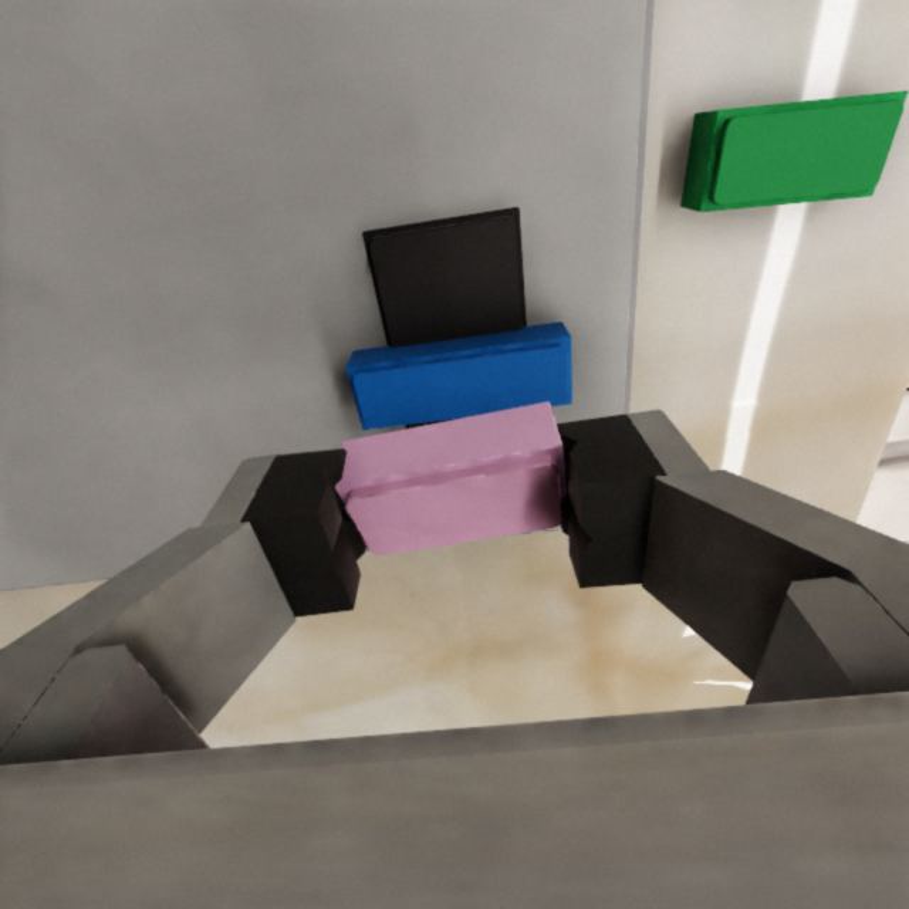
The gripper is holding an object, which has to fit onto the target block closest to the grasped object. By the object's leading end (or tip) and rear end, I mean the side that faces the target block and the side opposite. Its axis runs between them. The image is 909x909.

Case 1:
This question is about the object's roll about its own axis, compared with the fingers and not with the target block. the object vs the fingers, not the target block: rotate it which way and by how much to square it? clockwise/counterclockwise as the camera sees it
clockwise, 5°

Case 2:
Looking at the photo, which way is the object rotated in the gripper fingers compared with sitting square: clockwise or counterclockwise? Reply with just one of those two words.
counterclockwise

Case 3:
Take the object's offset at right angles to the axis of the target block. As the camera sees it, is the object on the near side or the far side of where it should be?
the near side

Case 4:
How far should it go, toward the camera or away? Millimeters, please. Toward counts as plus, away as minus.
-1.9 mm

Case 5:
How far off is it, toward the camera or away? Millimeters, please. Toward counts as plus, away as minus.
+1.9 mm

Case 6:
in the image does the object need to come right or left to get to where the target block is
right

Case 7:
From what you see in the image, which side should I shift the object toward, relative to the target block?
The right

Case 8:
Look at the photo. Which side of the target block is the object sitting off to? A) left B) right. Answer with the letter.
A

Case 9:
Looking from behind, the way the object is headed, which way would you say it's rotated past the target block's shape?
Counterclockwise.

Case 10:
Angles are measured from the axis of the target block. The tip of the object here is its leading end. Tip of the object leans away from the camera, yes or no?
No

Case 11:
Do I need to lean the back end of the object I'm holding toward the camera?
Yes.

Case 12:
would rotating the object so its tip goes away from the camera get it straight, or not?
yes
